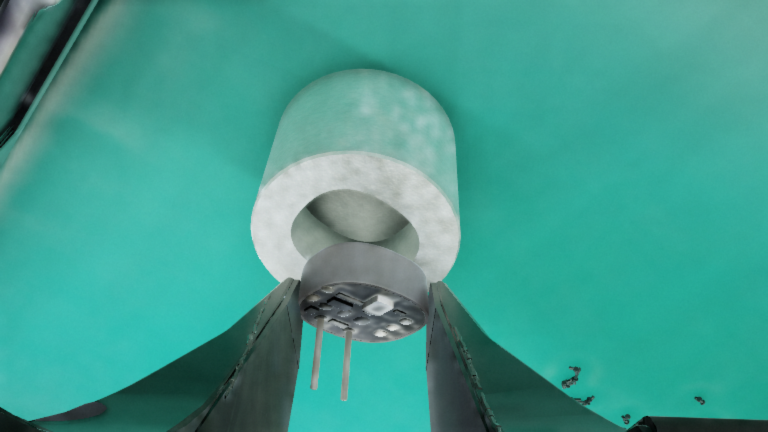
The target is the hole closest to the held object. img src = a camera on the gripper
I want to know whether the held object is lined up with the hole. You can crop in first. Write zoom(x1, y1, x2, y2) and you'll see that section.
zoom(190, 120, 480, 410)
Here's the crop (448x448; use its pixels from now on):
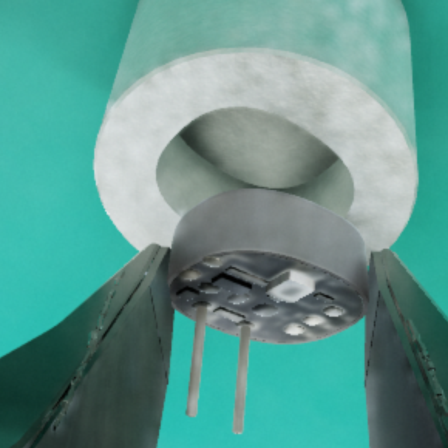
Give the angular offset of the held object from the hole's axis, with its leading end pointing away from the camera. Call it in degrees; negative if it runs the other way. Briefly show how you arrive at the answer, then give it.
If it were straight, the held object would be seen about 44° from end-on
It's seen about 60° from end-on
Its back end leans 60 - 44 = 16° further from the camera, so its leading end points nearer to the camera
Answer: -16
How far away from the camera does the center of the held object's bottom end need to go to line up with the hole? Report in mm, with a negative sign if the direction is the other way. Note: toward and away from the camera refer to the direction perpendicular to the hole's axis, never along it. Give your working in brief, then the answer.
Leading end at [270, 235], hole at [255, 185]
Gap along the axis ≈ 7.4 mm
Pushed straight in, it lands at [274, 200]
Its miss has a component of 13.3 px further from the camera
Scale that way ≈ 5.13 px/mm
Offset = 13.3 / 5.13 = 2.6 mm
Answer: -2.6
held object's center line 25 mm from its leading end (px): [259, 403]
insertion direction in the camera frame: [0.05, -0.63, 0.78]
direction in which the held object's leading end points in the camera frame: [0.04, -0.82, 0.57]
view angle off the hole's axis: 41°
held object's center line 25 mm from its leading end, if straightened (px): [257, 374]
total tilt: 16°
